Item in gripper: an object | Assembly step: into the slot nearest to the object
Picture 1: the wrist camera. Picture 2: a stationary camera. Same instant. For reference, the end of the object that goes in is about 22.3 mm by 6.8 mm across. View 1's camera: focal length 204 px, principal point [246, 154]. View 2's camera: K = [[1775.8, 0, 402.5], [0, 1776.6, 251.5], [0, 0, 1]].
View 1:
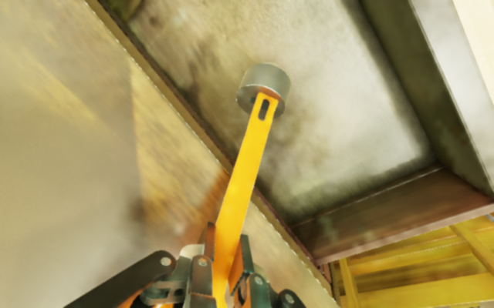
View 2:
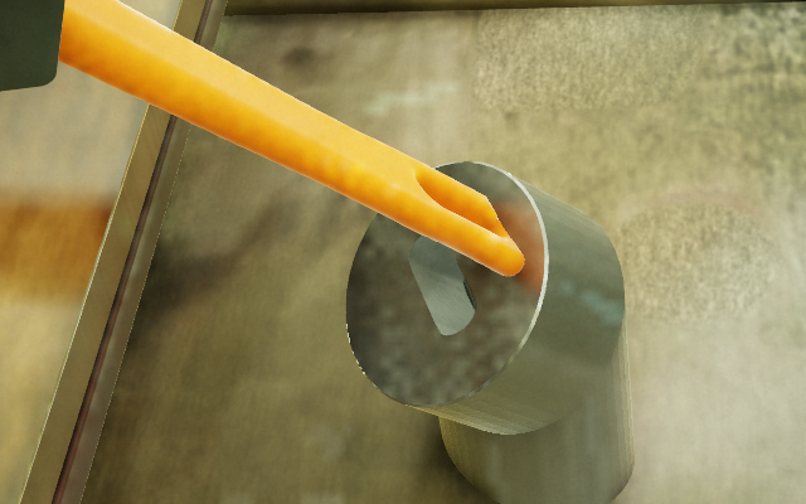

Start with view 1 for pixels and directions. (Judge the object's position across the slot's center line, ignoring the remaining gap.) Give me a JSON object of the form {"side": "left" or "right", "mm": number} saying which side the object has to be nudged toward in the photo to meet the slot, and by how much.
{"side": "left", "mm": 6}
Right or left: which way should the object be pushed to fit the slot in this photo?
It should be pushed to the left.
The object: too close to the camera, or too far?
Too close
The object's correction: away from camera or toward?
Away from the camera.
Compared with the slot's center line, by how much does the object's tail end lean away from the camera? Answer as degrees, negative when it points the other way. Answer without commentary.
-1
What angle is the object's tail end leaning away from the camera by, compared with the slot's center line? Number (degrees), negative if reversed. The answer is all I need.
-1
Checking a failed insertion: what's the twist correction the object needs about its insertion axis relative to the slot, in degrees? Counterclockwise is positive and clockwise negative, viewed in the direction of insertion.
-6°
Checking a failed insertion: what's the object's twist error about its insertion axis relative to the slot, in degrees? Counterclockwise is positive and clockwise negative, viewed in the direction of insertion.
6°
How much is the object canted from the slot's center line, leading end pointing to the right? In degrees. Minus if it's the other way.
-1
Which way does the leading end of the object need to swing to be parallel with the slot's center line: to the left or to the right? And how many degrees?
1° right
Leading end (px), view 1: [268, 96]
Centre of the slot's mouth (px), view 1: [260, 104]
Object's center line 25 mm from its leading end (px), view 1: [262, 116]
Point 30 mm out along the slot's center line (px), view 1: [252, 126]
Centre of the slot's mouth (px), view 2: [441, 281]
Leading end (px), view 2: [499, 238]
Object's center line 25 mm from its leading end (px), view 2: [429, 205]
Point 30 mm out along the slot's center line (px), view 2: [352, 244]
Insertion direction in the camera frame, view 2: [0.62, 0.27, 0.73]
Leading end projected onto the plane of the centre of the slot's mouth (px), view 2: [502, 240]
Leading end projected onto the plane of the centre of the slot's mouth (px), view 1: [268, 96]
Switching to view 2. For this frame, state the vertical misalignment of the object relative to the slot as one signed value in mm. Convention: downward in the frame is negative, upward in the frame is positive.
+14 mm
